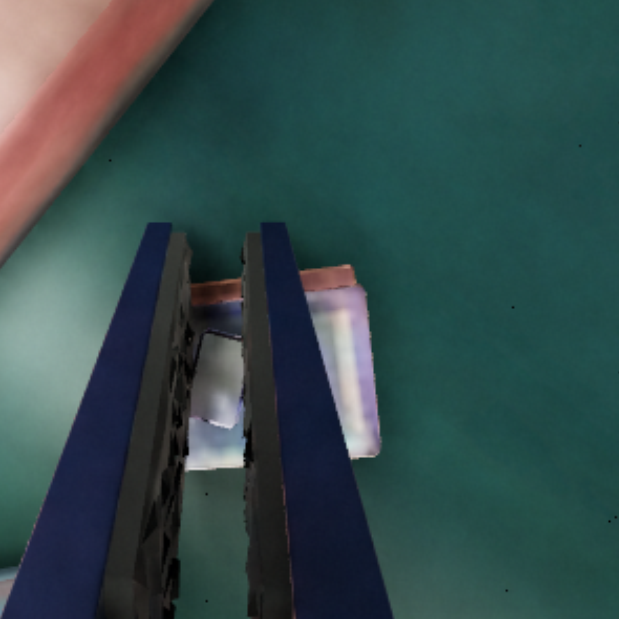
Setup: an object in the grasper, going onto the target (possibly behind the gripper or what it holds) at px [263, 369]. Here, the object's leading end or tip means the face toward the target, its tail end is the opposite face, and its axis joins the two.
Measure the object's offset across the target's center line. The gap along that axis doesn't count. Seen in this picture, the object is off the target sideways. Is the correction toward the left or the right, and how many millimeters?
Toward the right, 7.8 mm

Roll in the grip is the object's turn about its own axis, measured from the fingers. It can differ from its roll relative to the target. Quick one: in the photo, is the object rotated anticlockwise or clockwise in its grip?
It's rotated clockwise in its grip.

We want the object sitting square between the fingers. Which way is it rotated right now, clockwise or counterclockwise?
Right now it's rotated clockwise, by 14°.

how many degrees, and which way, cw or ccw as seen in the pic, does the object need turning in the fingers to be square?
14° ccw
